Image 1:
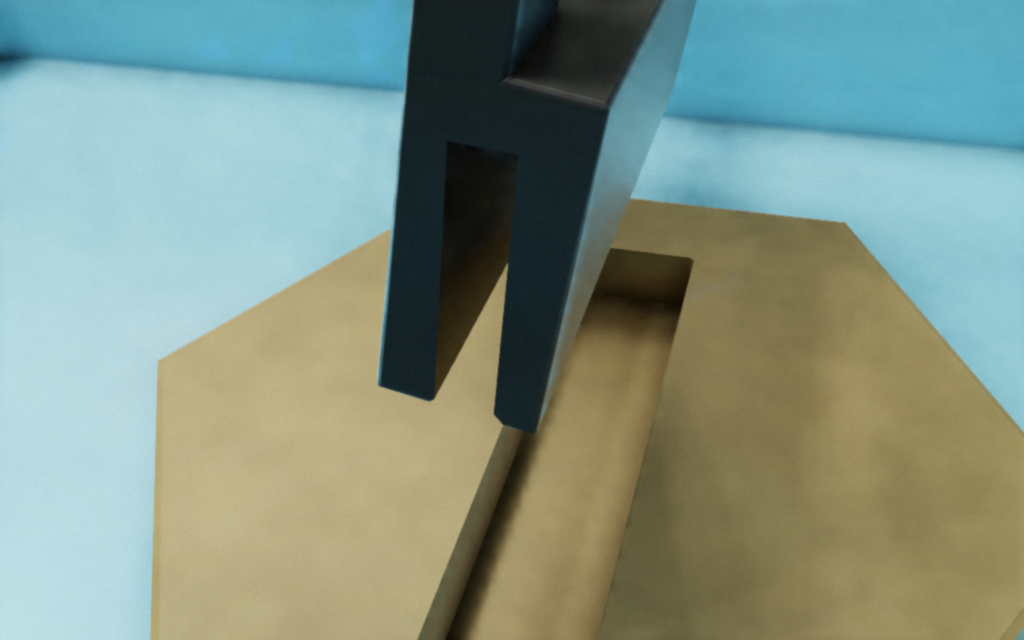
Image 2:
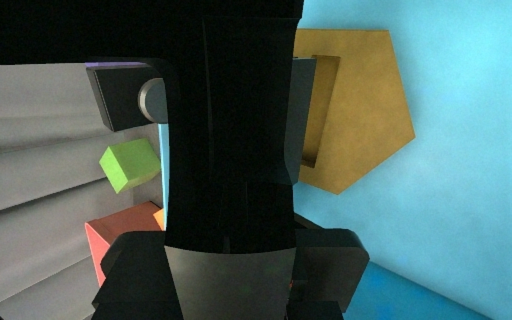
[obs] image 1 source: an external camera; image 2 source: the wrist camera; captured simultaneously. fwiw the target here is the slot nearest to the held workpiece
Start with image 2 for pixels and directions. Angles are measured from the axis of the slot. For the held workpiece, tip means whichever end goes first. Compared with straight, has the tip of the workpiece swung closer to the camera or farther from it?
closer
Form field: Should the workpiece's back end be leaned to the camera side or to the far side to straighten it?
The back end should be leaned 12° to the camera side.
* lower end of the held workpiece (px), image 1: x=560, y=204
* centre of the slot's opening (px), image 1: x=575, y=429
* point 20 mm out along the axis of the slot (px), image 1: x=572, y=329
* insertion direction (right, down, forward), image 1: [0.06, 0.75, 0.66]
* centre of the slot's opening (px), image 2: x=313, y=115
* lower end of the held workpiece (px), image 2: x=296, y=126
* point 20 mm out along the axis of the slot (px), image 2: x=304, y=119
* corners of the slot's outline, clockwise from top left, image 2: x=312, y=54, x=341, y=56, x=314, y=168, x=291, y=161
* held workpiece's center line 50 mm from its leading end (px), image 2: x=242, y=148
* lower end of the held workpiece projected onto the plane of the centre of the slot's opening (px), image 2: x=314, y=118
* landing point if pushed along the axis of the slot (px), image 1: x=567, y=420
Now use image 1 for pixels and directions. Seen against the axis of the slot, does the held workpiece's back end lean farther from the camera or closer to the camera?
farther
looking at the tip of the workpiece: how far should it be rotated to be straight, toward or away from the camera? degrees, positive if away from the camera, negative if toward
+4°
